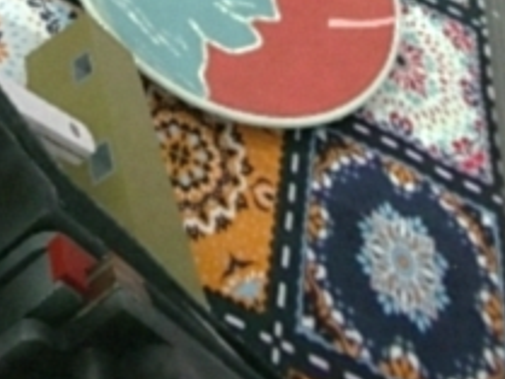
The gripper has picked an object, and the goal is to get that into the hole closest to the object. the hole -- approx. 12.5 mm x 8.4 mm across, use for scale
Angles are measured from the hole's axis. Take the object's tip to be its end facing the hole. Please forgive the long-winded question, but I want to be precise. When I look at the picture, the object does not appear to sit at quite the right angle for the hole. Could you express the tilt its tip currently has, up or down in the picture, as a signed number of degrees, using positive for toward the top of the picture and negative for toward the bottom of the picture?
+4.8°

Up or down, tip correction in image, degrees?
Down 4.8°

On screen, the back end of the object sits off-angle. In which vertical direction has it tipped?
Down

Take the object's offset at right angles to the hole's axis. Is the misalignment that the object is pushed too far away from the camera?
No

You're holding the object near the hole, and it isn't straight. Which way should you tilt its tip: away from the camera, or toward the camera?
toward

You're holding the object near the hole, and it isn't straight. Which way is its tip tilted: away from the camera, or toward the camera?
away

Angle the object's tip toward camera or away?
toward
